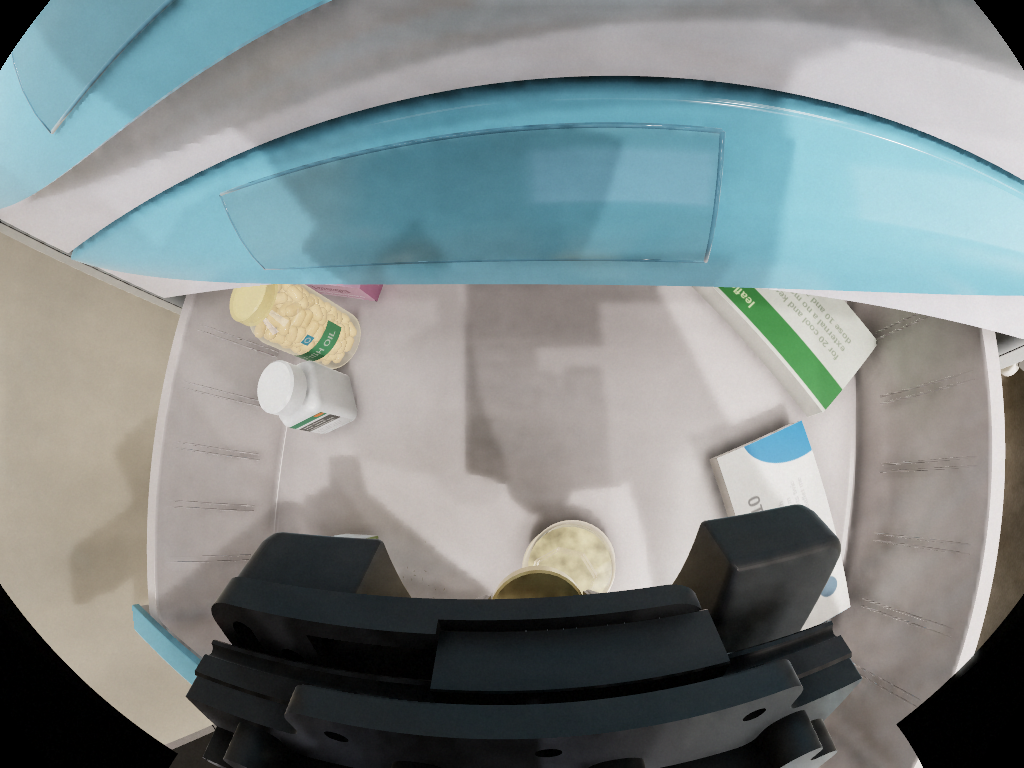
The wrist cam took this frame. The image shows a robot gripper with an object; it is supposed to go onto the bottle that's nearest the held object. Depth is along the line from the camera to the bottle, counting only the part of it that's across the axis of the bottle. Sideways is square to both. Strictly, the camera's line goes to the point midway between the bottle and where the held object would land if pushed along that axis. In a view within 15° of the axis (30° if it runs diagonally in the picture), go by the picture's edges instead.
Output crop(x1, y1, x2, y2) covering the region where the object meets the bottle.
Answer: crop(460, 500, 630, 670)
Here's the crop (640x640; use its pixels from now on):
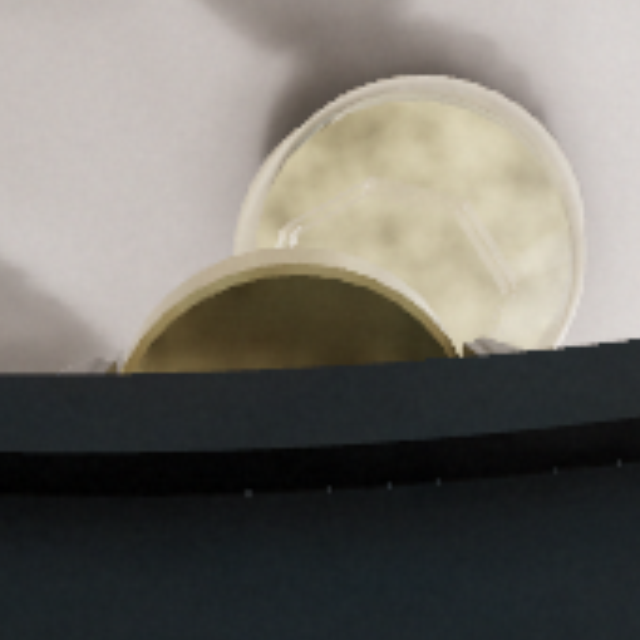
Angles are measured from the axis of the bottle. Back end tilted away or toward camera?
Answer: toward
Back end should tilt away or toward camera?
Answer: away
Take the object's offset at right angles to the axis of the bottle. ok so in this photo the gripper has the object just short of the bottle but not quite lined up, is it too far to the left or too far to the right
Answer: too far to the left
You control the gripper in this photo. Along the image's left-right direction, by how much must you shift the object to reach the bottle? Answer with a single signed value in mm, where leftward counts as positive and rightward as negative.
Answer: -4 mm
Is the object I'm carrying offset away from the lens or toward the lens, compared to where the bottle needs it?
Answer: It's offset away from the lens.
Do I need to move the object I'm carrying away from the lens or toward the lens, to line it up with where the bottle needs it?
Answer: I need to move it toward the lens.
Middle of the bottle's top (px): (385, 308)
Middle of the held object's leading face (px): (290, 410)
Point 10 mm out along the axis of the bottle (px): (374, 330)
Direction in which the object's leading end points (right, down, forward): [0.03, 0.24, 0.97]
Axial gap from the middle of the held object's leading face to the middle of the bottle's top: 25 mm
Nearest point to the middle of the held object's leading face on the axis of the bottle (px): (355, 367)
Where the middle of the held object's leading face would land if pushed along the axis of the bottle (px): (328, 347)
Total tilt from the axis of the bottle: 12.3°
